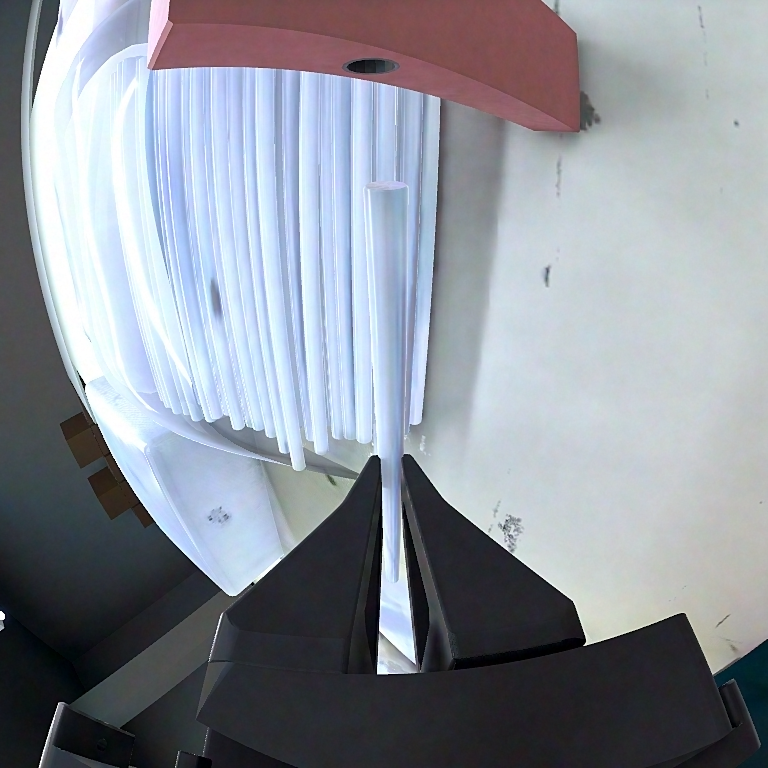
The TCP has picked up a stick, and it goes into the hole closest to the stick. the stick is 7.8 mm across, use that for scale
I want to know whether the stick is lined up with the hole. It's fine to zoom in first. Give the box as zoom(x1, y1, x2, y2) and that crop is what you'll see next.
zoom(180, 0, 620, 440)
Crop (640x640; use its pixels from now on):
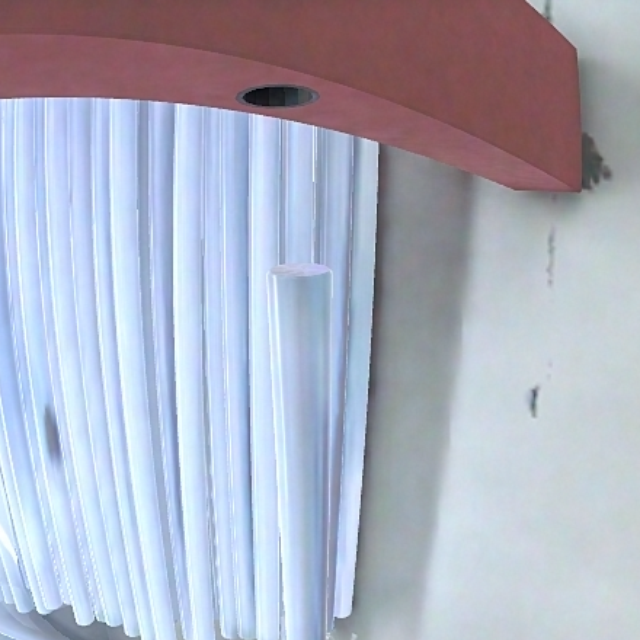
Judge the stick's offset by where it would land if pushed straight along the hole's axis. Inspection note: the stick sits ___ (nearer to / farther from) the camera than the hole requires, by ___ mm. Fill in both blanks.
Nearer to, 7 mm
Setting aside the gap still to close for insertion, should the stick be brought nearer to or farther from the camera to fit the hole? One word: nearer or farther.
farther
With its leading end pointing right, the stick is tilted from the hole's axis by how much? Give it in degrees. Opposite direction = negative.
-1
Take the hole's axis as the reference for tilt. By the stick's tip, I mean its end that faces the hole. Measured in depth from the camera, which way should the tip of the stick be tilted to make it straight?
Away from the camera
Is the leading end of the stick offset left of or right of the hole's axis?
right
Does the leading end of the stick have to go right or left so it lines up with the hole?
left
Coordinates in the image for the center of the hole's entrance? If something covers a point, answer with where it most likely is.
[277, 97]
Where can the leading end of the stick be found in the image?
[299, 269]
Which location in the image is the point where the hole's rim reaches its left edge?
[242, 98]
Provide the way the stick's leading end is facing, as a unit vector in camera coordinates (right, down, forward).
[-0.02, -0.72, -0.70]
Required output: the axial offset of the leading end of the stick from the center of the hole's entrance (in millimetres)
25
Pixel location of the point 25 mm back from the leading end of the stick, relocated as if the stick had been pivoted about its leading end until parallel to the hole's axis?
[302, 464]
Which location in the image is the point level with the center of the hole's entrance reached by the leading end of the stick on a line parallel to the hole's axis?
[296, 78]
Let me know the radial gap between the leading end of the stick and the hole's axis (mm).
8
